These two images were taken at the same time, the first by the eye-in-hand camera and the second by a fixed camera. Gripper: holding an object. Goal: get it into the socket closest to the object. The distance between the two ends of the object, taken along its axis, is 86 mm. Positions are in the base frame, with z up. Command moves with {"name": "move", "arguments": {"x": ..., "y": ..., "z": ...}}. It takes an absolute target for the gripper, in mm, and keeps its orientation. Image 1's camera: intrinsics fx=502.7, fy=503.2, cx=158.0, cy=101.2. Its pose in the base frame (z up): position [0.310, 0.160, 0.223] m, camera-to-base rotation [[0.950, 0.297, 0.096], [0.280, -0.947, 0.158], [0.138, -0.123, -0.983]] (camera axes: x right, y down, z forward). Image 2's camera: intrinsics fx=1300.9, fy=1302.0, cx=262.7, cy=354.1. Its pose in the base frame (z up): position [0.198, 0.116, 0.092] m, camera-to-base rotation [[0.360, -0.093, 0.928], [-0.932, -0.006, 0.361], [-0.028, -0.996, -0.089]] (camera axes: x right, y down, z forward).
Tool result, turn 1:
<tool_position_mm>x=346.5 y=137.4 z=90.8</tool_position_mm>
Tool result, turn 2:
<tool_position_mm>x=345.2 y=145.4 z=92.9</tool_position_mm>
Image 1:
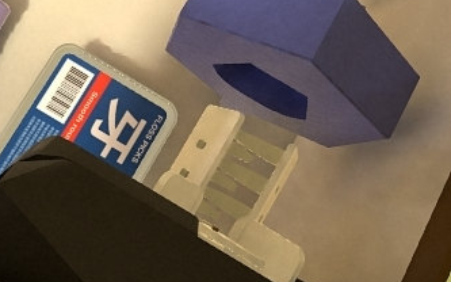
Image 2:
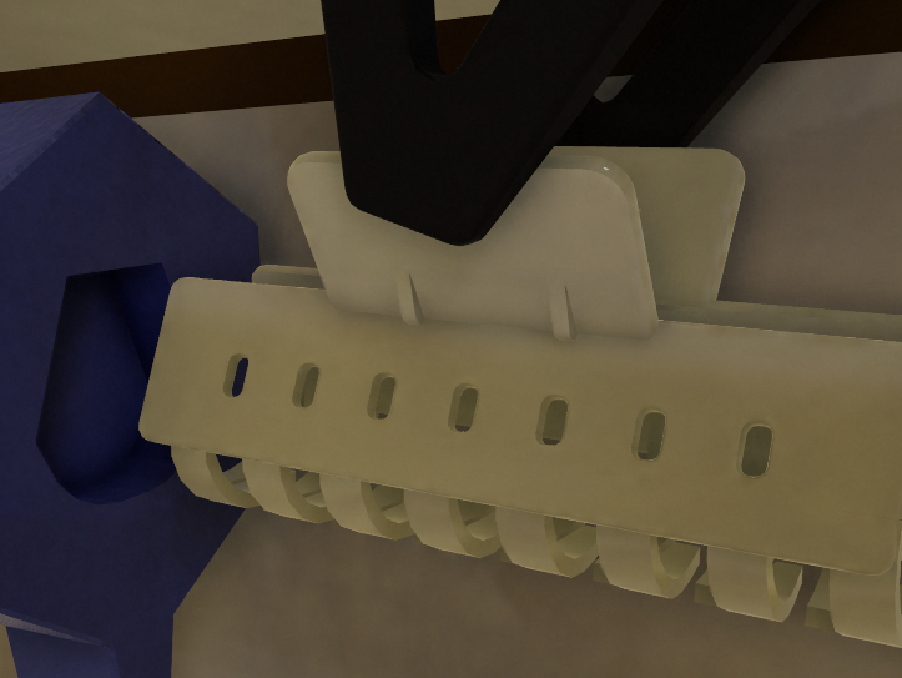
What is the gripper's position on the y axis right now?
145.4 mm

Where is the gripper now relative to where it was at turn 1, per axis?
x=-1.3 y=8.0 z=2.1
